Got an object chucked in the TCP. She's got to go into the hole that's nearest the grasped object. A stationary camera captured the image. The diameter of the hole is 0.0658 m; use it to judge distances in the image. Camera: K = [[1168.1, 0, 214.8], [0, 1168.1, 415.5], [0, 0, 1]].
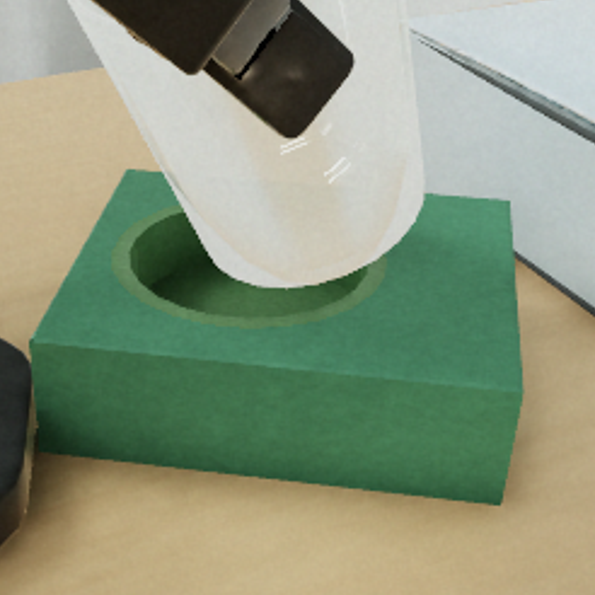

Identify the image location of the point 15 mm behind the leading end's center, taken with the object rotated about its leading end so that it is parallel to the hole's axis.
[315, 153]
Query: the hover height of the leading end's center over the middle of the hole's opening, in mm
17.7
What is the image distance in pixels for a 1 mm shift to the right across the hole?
3.6
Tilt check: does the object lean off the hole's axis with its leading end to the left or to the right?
Right
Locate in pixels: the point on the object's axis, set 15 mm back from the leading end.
[297, 162]
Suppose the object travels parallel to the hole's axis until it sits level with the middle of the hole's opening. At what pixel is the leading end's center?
[307, 266]
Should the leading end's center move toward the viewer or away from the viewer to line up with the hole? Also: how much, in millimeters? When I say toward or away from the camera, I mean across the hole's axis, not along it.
4.5 mm away
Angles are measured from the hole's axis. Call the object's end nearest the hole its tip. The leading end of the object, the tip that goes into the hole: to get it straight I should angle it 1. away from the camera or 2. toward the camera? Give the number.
2
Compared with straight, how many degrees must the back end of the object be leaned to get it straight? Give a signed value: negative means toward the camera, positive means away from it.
+14°
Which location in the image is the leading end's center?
[311, 206]
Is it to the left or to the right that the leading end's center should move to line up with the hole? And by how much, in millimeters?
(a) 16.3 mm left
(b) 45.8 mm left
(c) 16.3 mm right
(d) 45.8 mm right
a
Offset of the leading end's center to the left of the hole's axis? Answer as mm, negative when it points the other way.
-16.3
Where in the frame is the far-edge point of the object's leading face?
[305, 138]
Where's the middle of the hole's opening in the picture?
[248, 255]
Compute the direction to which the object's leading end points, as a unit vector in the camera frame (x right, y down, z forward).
[0.30, 0.63, 0.72]
